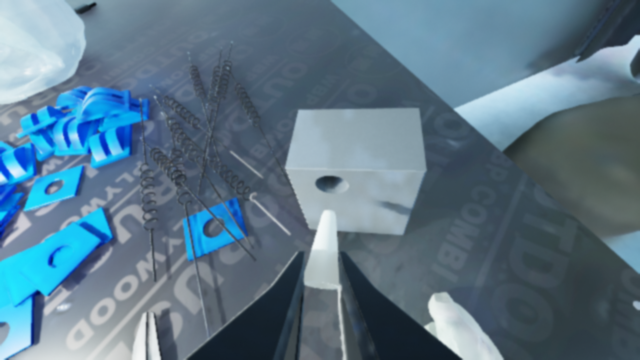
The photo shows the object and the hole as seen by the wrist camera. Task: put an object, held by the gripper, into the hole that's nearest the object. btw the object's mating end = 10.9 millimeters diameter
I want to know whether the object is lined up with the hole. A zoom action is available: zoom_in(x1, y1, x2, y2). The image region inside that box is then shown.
zoom_in(230, 150, 380, 300)
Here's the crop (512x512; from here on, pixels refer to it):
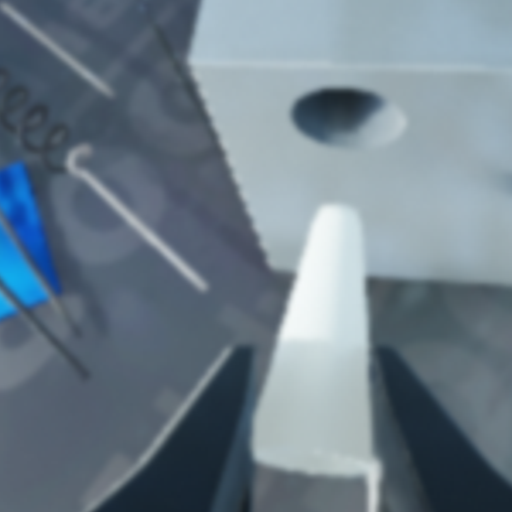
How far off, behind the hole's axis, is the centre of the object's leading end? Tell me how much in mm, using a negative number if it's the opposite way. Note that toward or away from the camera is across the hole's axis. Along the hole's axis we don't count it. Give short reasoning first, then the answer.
Leading end at x=339, y=208, hole at x=347, y=119
Gap along the axis ≈ 12.7 mm
Pushed straight in, it lands at x=348, y=129
Its miss has a component of 9.2 px away from the viewer
Scale that way ≈ 3.61 px/mm
Offset = 9.2 / 3.61 = 2.5 mm
Answer: 2.5
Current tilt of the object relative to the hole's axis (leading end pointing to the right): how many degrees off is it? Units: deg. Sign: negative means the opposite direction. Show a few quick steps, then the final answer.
Leading end at x=339, y=208
30 mm back along its center line: x=313, y=434
If it were straight, that would be at x=314, y=432
The difference has a component of 1.3 px to the left
At about 8.32 px/mm, that's 1.3 / 8.32 = 0.2 mm
Its back end leans asin(0.2 / 30) = 0° that way
Answer: 0
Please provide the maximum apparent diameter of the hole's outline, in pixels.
114 px
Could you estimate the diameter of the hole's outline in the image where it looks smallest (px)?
60 px
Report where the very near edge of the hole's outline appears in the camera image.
x=350, y=88
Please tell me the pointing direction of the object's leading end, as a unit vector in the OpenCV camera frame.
[0.12, -0.85, 0.51]
